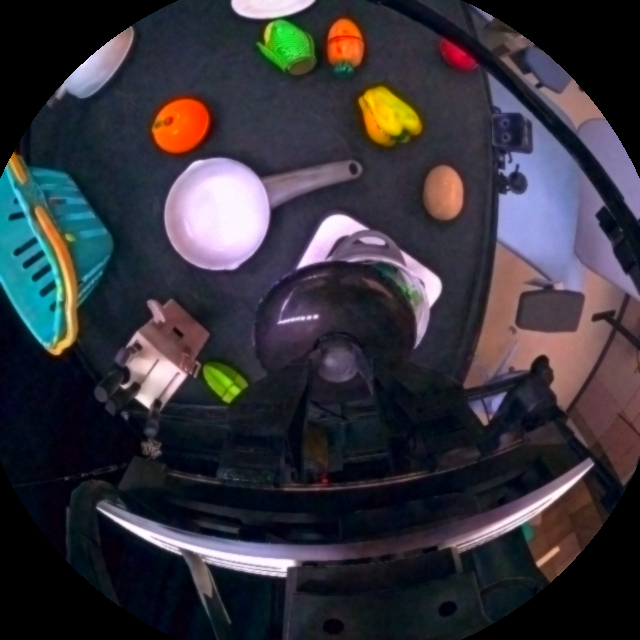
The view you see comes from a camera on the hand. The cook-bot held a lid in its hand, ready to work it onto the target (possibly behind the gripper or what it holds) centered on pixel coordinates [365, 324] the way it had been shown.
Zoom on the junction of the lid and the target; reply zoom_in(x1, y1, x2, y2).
zoom_in(190, 140, 520, 470)
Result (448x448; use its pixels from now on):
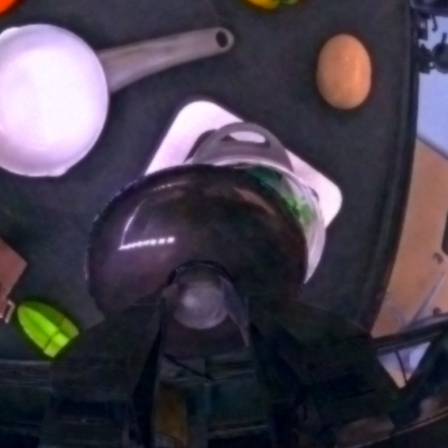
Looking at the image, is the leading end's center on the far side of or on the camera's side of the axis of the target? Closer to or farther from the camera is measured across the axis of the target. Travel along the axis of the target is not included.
Camera's side
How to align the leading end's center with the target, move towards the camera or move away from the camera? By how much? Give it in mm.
Away, 15 mm
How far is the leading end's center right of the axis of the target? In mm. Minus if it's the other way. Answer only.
-26
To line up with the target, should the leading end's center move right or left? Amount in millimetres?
Right, 26 mm
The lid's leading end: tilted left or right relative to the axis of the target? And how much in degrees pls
Right, 1 deg
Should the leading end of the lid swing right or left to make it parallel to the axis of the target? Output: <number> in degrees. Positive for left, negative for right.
1
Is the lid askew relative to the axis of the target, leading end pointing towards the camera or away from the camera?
Away
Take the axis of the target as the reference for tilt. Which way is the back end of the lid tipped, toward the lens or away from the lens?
Toward the lens
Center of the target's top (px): (238, 250)
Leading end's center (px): (196, 274)
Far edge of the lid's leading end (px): (216, 348)
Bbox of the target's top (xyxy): [145, 160, 325, 318]
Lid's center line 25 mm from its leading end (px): (199, 306)
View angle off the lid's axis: 34 deg
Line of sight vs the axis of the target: 34 deg
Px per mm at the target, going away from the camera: 1.3
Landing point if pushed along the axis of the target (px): (193, 239)
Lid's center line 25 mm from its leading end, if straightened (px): (200, 307)
